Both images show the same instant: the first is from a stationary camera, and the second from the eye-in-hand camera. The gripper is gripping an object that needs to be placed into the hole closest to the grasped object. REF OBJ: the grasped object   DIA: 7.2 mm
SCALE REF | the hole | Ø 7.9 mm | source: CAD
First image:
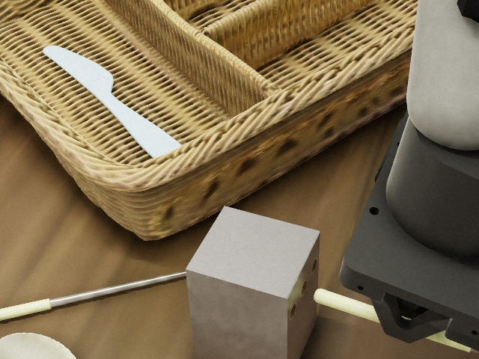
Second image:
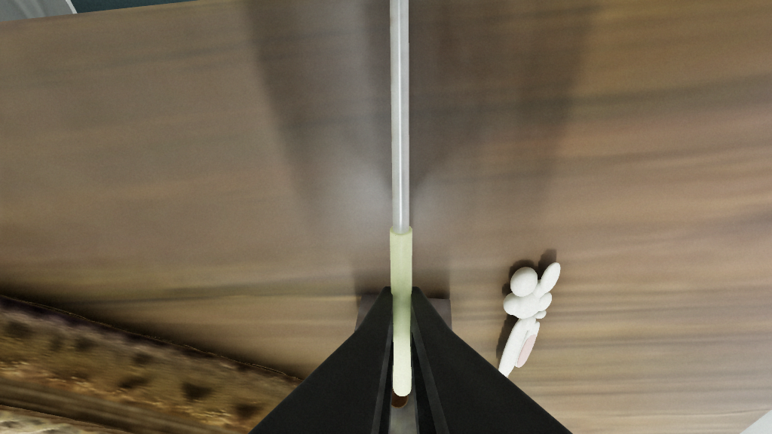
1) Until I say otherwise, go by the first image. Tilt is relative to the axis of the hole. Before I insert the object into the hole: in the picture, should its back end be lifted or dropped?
Lifted
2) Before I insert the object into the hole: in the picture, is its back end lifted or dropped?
Dropped
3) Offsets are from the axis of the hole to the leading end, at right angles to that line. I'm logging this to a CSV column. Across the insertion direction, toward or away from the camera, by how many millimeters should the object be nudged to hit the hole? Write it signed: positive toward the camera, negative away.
-1.2
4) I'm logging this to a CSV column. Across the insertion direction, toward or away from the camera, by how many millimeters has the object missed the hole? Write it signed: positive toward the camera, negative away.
1.2
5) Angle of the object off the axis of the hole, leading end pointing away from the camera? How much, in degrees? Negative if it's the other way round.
-3
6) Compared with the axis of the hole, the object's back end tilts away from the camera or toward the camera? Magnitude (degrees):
away, 3°
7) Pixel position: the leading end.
(314, 294)
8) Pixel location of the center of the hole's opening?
(303, 288)
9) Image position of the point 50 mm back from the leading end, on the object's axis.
(411, 326)
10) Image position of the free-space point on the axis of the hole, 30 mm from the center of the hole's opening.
(360, 304)
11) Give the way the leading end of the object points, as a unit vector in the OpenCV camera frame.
[-0.92, -0.28, 0.26]
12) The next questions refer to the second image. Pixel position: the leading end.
(402, 390)
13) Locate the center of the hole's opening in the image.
(397, 397)
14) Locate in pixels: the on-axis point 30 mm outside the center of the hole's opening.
(396, 357)
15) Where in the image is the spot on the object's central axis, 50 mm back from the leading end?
(401, 303)
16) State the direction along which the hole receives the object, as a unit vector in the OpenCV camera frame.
[0.03, 0.80, 0.59]
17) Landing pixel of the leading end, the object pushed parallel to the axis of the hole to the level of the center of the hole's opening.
(402, 397)
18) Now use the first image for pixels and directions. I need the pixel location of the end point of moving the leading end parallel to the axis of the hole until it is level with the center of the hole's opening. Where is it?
(302, 290)
